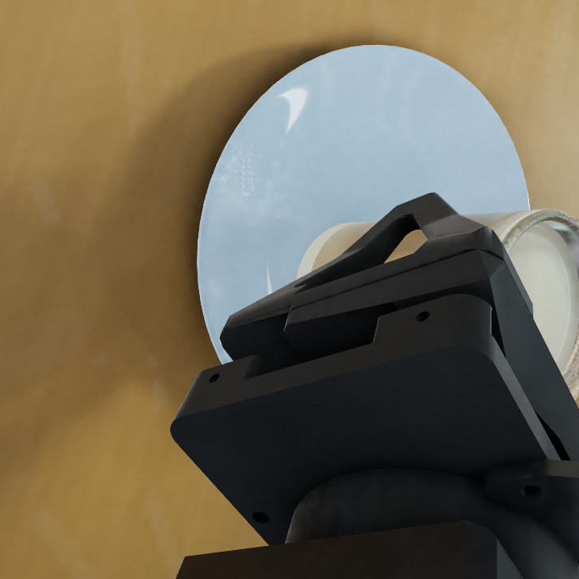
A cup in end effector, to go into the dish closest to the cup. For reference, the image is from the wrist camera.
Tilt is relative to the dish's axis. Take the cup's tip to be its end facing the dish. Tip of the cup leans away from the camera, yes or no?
No
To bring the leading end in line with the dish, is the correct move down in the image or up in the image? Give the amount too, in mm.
Up, 16.3 mm
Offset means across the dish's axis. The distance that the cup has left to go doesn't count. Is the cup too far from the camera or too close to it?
Too close to the camera, by 19.8 mm.
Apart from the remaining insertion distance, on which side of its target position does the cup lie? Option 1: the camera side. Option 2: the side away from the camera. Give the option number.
1
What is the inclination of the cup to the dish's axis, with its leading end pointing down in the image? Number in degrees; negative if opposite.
3.8
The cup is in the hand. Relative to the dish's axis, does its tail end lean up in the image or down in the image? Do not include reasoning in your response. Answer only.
Up
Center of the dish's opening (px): (391, 252)
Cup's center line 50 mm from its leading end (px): (447, 300)
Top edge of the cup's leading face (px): (354, 225)
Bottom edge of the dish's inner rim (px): (354, 443)
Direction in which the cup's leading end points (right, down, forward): [-0.59, -0.05, 0.81]
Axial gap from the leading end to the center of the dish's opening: 2.5 mm
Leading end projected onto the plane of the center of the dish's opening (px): (341, 286)
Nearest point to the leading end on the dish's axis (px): (395, 253)
